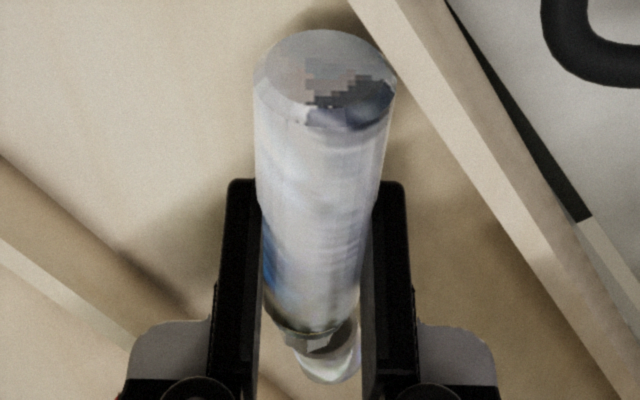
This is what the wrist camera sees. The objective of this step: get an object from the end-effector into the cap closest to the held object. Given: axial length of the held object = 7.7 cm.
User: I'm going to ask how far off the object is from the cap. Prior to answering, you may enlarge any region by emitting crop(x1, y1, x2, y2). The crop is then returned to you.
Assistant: crop(100, 100, 400, 400)
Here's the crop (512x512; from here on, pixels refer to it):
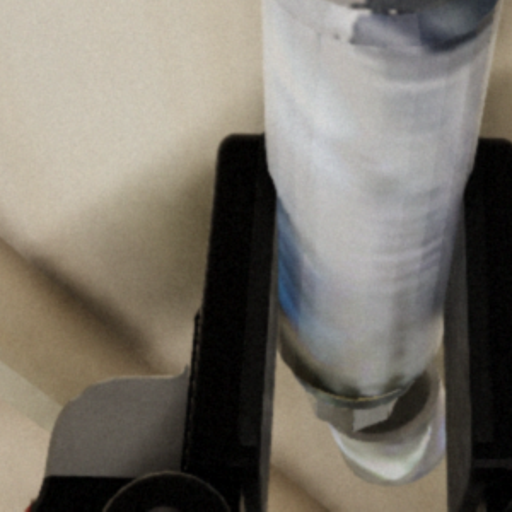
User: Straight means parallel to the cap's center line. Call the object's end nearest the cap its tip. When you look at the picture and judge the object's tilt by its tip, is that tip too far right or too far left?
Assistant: The tip is too far left.
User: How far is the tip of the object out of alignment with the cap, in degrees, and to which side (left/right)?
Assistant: 12 degrees, left
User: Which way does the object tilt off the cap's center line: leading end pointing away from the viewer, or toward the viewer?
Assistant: away
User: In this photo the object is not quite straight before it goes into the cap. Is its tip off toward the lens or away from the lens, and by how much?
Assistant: Away from the lens, 9°
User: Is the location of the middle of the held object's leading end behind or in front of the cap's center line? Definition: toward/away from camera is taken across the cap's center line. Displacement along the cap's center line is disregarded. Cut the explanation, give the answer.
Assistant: in front
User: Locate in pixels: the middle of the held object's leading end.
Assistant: [351, 386]
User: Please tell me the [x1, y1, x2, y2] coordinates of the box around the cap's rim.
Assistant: [330, 345, 431, 434]
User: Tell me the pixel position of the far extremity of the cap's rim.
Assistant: [365, 349]
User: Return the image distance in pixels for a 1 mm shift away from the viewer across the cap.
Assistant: 5.8
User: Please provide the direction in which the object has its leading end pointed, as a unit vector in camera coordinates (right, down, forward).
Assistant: [-0.05, 0.64, 0.77]
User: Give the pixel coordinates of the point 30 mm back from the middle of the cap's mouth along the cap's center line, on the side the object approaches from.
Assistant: [333, 256]
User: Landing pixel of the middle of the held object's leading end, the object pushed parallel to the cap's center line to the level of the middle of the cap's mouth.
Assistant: [364, 419]
